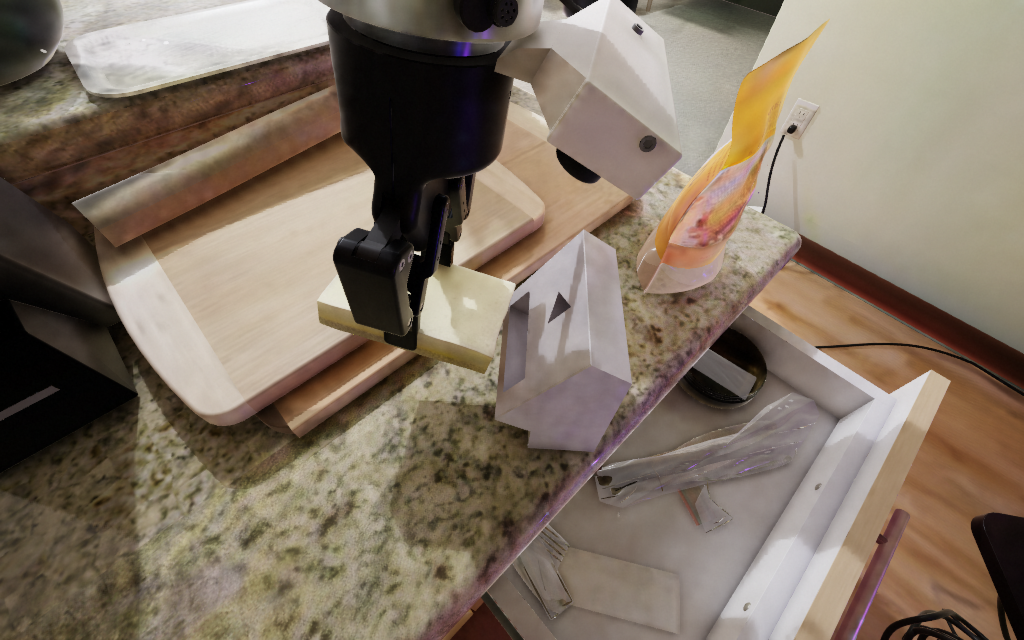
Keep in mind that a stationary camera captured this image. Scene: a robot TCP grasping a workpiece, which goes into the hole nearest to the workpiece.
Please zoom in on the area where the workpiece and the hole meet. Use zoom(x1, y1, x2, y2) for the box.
zoom(360, 220, 580, 440)
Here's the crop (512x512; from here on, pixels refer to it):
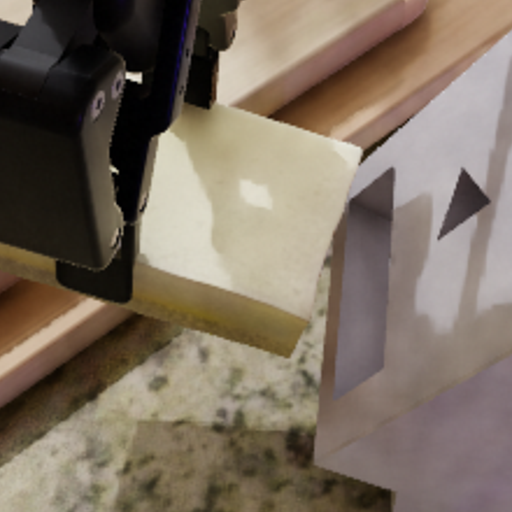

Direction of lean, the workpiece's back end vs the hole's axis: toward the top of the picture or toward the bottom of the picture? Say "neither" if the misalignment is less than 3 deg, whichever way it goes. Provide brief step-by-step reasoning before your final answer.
Leading end at (332,249)
50 mm back along its center line: (170,198)
If it were straight, that would be at (181,181)
The difference has a component of 19.8 px toward the bottom of the picture
At about 3.52 px/mm, that's 19.8 / 3.52 = 5.6 mm
Its back end leans asin(5.6 / 50) = 6° that way, so its leading end points toward the top of the picture
Answer: down

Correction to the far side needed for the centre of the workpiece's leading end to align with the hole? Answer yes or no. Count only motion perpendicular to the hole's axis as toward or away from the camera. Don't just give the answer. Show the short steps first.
Leading end at (332,249), hole at (365,276)
Gap along the axis ≈ 11.0 mm
Pushed straight in, it lands at (362,263)
Its miss has a component of 7.8 px to the far side
Scale that way ≈ 1.51 px/mm
Offset = 7.8 / 1.51 = 5.2 mm
Answer: no

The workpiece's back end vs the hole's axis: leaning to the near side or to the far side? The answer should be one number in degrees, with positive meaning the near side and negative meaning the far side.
-24

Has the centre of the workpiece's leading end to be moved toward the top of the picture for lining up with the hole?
no

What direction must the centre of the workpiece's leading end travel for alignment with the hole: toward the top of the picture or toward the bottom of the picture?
down

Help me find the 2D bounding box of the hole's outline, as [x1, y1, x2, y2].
[332, 161, 395, 402]

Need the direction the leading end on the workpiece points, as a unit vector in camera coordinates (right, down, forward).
[0.95, 0.30, 0.02]

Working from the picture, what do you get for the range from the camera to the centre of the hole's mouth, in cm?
28.9 cm

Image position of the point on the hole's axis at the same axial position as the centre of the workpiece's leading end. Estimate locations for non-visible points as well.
(334,262)
